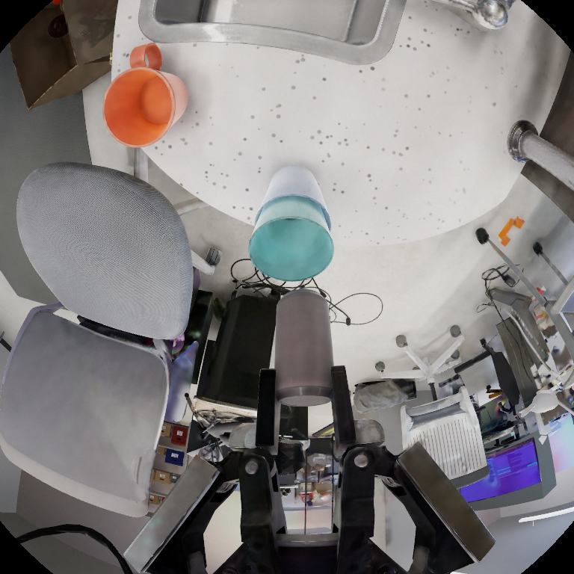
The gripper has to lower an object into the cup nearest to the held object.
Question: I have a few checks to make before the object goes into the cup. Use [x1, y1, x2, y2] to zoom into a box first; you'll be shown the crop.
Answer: [120, 150, 460, 490]
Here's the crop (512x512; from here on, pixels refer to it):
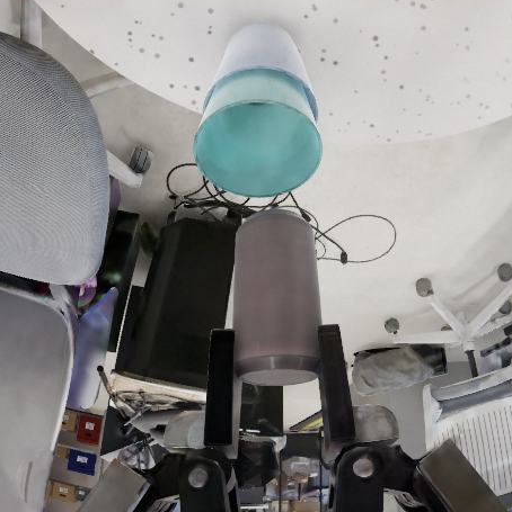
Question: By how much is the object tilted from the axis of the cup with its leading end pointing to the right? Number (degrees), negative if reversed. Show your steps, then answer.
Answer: Leading end at [274, 228]
50 mm back along its center line: [278, 366]
If it were straight, that would be at [276, 362]
The difference has a component of 2.7 px to the right
At about 3.43 px/mm, that's 2.7 / 3.43 = 0.8 mm
Its rear end leans asin(0.8 / 50) = 1° that way, so its leading end points to the left
Answer: -1
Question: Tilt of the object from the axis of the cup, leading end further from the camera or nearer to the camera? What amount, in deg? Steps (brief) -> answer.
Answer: If it were straight, the object would be seen about 51° from end-on
It's seen about 55° from end-on
Its rear end leans 55 - 51 = 4° further from the camera, so its leading end points nearer to the camera
Answer: nearer, 4 deg
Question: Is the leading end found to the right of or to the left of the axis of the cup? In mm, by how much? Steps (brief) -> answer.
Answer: Leading end at [274, 228], cup at [257, 154]
Gap along the axis ≈ 22.2 mm
Pushed straight in, it lands at [273, 185]
Its miss has a component of 15.9 px to the right
Scale that way ≈ 2.61 px/mm
Offset = 15.9 / 2.61 = 6.1 mm
Answer: right, 6.1 mm
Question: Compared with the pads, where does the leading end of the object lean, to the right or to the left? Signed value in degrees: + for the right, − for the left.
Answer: 1
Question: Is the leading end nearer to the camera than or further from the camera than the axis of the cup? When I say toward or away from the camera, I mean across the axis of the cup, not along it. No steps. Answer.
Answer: further
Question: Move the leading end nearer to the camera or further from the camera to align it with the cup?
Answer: nearer
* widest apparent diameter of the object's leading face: 69 px
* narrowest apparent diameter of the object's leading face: 39 px
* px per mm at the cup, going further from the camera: 2.1
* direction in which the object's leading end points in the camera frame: [0.01, -0.79, 0.62]
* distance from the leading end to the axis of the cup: 17.5 mm
